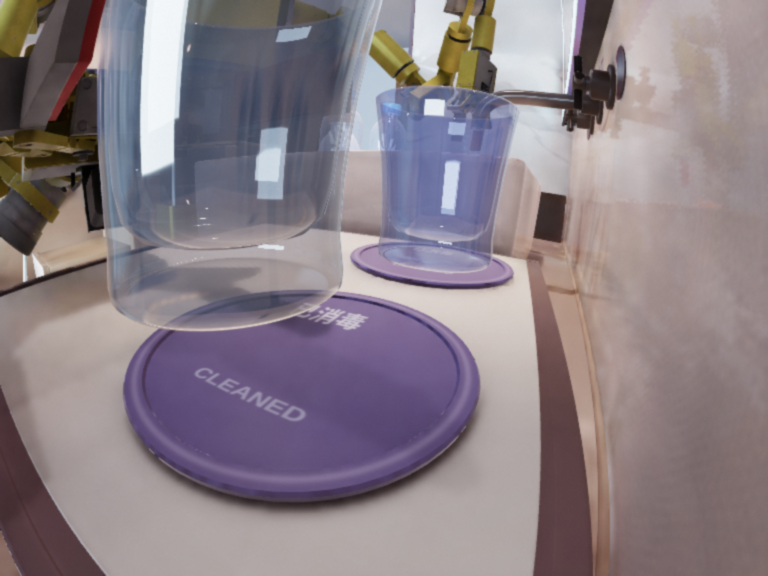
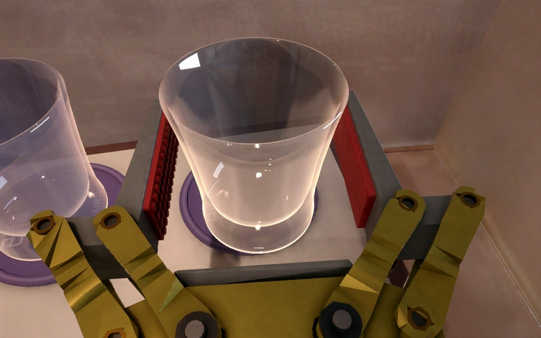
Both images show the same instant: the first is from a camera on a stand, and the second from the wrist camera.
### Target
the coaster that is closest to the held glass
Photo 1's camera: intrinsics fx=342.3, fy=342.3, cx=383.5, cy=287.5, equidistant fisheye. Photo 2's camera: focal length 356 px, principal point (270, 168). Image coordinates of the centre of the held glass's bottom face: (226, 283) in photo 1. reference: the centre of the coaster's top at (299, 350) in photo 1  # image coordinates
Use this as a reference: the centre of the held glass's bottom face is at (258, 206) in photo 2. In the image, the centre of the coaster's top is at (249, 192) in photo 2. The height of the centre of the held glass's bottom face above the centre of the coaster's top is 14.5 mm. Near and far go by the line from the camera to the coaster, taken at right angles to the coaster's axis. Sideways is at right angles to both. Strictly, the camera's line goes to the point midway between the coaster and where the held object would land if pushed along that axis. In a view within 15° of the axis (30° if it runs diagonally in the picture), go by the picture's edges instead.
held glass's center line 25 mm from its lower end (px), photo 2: (257, 177)
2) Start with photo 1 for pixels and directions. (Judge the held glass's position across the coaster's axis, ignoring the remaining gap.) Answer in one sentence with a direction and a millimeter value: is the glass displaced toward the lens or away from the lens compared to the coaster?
It is displaced 13 mm away from the lens.
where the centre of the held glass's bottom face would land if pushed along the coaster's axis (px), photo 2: (258, 220)
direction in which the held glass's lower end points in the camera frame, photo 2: [-0.01, 0.67, 0.74]
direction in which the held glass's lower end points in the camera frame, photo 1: [-0.07, 0.95, 0.32]
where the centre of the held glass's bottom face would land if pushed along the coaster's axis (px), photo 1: (231, 332)
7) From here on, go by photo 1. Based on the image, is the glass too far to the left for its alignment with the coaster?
Yes
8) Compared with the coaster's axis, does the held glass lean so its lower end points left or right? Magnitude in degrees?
0°
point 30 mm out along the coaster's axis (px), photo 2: (247, 160)
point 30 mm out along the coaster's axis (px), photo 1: (296, 230)
